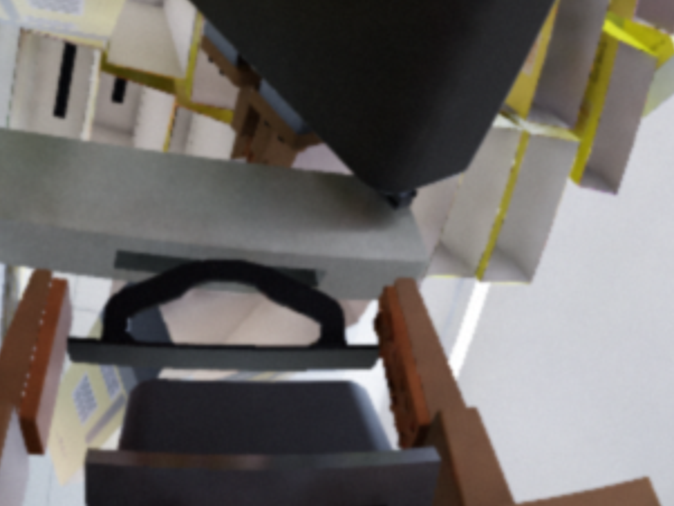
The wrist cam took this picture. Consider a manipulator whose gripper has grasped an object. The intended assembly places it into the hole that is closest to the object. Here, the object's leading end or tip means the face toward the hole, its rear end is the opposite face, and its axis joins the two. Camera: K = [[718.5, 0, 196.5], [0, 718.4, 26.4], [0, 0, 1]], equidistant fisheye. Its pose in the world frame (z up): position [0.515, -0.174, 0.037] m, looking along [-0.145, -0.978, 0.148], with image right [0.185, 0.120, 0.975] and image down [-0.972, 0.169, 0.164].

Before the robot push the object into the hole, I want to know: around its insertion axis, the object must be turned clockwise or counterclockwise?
Clockwise
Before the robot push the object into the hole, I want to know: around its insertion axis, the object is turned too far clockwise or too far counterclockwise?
Too far counterclockwise
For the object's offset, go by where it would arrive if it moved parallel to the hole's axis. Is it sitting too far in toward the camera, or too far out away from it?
Too far in toward the camera
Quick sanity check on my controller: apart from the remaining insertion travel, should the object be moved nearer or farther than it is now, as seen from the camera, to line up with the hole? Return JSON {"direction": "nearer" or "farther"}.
{"direction": "farther"}
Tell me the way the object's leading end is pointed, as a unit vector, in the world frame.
[0.48, -0.88, 0.05]
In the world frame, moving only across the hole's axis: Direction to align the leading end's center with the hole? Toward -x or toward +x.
-x
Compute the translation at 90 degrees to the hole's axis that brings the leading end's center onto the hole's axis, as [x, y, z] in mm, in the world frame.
[-21.5, -8.2, 6.2]
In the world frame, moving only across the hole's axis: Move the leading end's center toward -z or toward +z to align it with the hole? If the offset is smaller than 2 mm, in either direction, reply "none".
+z
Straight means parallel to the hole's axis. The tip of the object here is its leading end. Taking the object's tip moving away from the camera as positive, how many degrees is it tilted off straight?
-7°
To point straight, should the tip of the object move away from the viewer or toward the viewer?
away
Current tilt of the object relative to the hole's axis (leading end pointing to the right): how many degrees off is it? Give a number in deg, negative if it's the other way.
5
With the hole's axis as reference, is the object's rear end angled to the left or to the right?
left
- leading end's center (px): (225, 261)
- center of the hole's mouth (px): (222, 270)
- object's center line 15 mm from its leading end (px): (224, 319)
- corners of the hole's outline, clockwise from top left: (117, 250), (327, 270), (318, 287), (113, 268)
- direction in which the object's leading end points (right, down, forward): [0.03, -0.60, 0.80]
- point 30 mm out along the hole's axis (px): (231, 366)
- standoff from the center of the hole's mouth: 17.3 mm
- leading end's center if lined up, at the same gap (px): (227, 323)
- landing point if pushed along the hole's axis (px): (219, 206)
